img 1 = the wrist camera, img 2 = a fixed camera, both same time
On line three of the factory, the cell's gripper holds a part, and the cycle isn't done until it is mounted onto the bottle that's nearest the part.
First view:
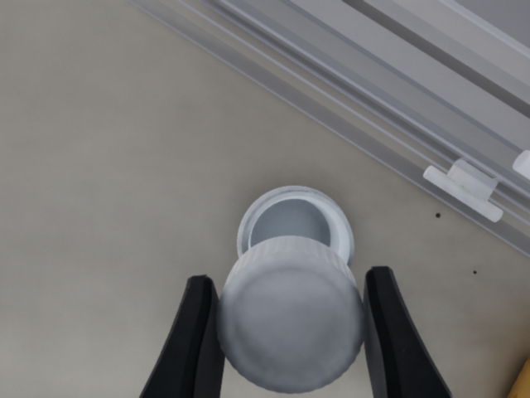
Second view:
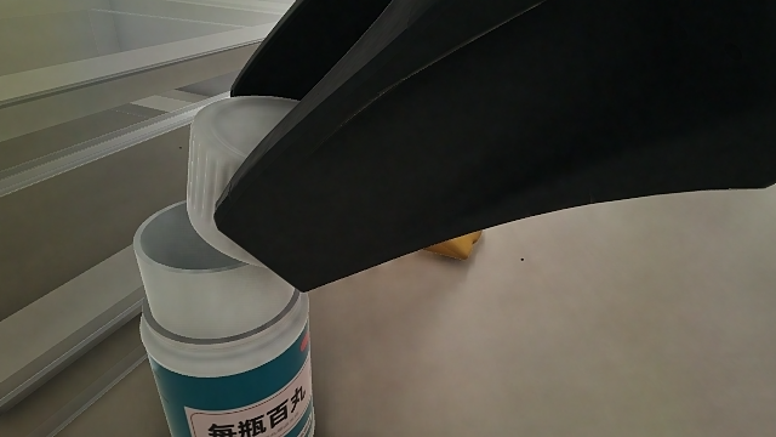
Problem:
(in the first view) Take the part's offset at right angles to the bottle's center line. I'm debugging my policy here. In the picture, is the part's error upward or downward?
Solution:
Downward

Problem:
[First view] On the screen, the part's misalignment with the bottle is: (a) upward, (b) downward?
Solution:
(b) downward

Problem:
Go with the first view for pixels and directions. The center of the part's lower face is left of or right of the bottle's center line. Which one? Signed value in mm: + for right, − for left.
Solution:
-3

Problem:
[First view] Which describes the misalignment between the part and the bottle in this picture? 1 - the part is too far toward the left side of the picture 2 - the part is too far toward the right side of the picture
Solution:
1

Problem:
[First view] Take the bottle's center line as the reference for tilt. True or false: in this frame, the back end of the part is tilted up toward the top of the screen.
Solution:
False

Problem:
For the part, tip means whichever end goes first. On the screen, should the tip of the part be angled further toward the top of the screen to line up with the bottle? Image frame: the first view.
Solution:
No

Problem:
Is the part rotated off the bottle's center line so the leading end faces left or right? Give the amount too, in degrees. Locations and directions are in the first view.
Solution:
Right, 3°

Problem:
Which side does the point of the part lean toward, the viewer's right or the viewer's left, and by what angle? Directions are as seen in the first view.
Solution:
The viewer's right, 3°
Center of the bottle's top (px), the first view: (299,246)
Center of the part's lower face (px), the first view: (290,299)
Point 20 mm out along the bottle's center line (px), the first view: (304,250)
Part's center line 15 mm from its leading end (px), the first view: (290,321)
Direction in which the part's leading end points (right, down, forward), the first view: [0.06, -0.17, 0.98]
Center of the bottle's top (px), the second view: (215,228)
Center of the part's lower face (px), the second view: (282,213)
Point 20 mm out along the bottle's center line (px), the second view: (200,136)
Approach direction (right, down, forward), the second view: [-0.05, 0.86, 0.51]
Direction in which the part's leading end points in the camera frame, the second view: [-0.26, 0.82, 0.52]
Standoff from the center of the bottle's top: 4 mm
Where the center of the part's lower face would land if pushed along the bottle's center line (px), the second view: (283,232)
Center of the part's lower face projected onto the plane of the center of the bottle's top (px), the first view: (289,296)
